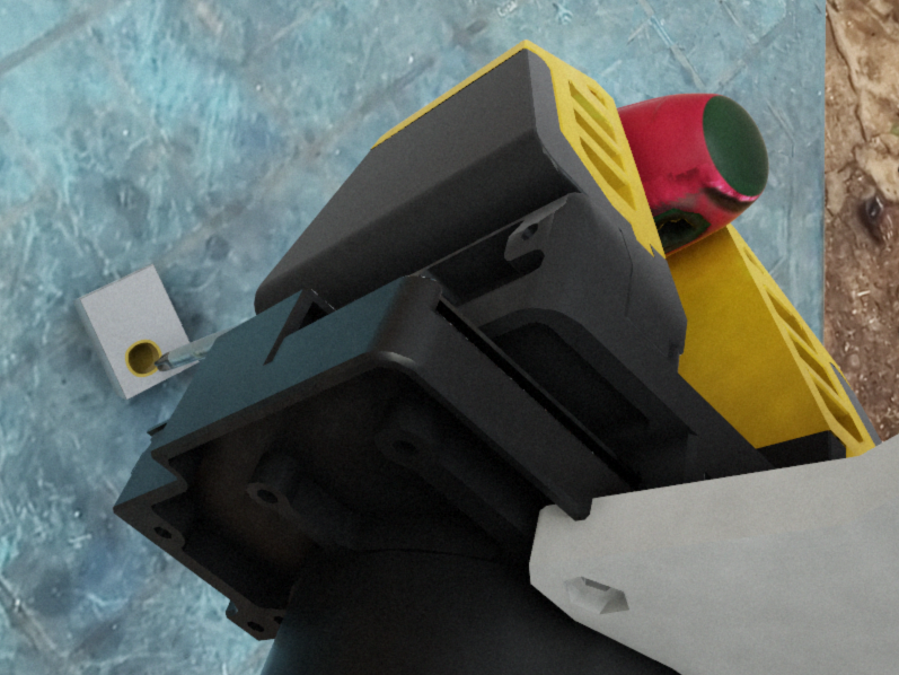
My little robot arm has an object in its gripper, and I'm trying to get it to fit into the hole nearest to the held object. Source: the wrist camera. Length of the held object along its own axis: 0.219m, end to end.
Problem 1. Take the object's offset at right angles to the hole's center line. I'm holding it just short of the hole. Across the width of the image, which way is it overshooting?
To the right.
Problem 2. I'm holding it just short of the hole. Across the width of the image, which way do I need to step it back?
To the left.
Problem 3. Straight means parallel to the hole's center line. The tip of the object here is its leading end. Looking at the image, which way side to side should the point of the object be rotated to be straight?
Right
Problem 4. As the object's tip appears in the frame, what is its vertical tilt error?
Tip tilted down
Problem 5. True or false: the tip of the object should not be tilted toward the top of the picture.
False
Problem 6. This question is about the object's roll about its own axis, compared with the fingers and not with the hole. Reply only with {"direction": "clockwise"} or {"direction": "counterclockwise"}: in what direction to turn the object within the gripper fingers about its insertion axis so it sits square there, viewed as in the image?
{"direction": "counterclockwise"}
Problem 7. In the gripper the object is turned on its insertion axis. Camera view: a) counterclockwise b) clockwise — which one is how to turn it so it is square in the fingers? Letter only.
a
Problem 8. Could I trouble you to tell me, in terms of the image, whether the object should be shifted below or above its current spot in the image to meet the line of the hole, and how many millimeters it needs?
Above, 2 mm
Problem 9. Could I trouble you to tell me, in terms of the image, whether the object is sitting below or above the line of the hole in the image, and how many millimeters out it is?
Below, 2 mm
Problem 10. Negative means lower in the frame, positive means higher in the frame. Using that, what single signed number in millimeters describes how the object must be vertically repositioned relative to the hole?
+2 mm
